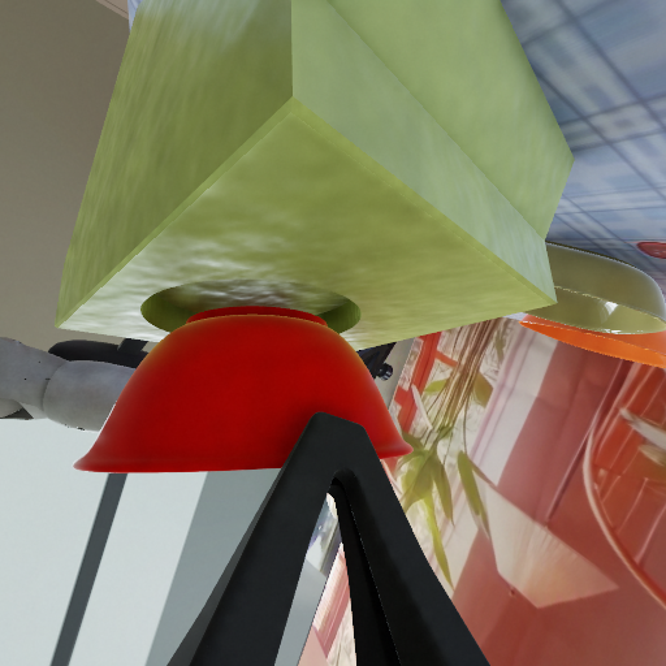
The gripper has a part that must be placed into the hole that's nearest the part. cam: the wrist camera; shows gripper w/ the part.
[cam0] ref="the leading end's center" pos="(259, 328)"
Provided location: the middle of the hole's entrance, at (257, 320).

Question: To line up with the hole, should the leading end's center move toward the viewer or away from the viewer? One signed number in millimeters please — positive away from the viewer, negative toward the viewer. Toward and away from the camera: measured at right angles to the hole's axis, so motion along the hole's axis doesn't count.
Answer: -6.7
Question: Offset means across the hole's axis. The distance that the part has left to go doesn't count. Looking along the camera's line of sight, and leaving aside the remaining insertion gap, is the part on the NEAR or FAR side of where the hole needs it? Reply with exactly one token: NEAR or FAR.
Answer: FAR
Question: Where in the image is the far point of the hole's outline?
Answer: (257, 345)
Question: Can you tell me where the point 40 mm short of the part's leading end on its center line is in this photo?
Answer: (257, 432)
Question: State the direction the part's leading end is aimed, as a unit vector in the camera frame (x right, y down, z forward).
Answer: [-0.03, -0.97, 0.25]
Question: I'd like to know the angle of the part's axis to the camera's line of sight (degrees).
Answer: 75 degrees
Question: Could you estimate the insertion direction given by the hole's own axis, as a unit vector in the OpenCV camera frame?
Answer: [-0.04, -0.96, 0.26]
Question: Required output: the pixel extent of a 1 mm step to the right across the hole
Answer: 2.7
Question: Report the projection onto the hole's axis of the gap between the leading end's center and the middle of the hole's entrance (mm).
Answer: 0.9 mm
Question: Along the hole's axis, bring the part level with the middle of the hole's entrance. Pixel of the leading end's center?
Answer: (259, 325)
